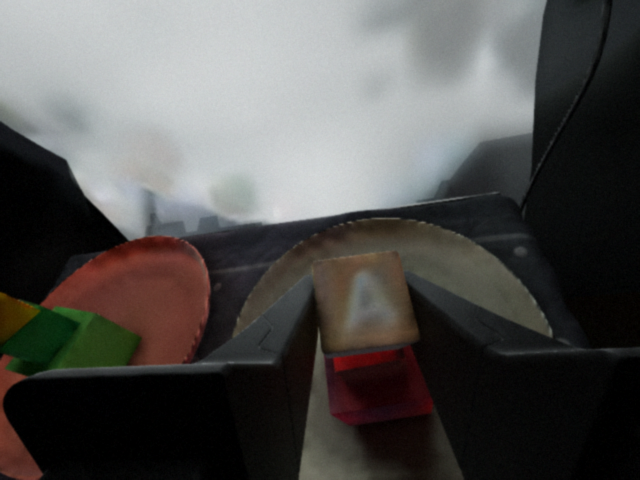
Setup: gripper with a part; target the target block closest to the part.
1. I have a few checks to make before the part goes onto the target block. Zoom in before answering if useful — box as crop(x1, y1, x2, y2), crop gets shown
crop(280, 230, 460, 410)
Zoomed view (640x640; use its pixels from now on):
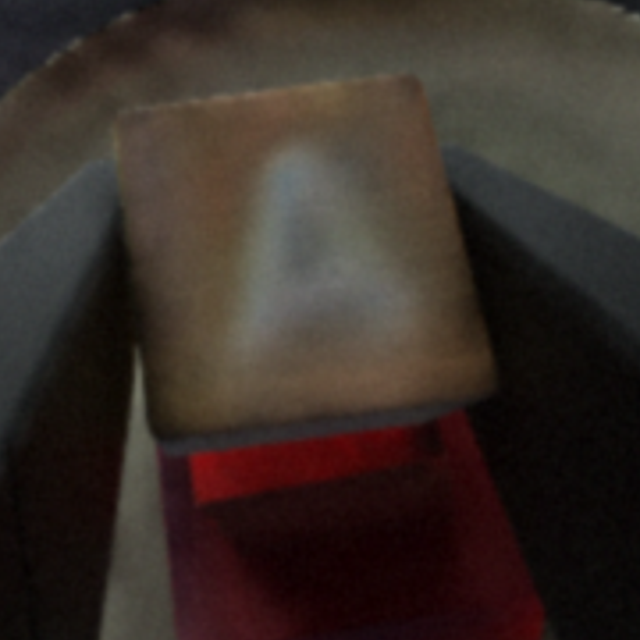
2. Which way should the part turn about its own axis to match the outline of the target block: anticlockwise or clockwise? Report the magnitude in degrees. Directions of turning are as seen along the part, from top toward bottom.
Anticlockwise, 1°
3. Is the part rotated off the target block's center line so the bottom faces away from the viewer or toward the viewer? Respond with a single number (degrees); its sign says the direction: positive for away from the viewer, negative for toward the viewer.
16
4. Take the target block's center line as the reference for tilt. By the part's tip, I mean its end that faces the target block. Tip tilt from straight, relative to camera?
16° away from the camera.
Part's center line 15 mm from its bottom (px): (283, 275)
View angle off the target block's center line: 21°
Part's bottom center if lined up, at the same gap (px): (273, 302)
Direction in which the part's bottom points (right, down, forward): [0.06, 0.42, 0.91]
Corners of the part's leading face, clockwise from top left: (130, 195), (374, 162), (433, 422), (162, 459)
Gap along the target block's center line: 16.9 mm
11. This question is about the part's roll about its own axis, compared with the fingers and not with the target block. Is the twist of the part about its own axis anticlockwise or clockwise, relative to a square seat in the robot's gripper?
Anticlockwise
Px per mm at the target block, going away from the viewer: 7.9
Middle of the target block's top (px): (294, 357)
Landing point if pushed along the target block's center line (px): (295, 356)
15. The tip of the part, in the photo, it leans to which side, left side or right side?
left
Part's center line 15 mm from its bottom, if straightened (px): (251, 243)
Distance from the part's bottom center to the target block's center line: 0.1 mm
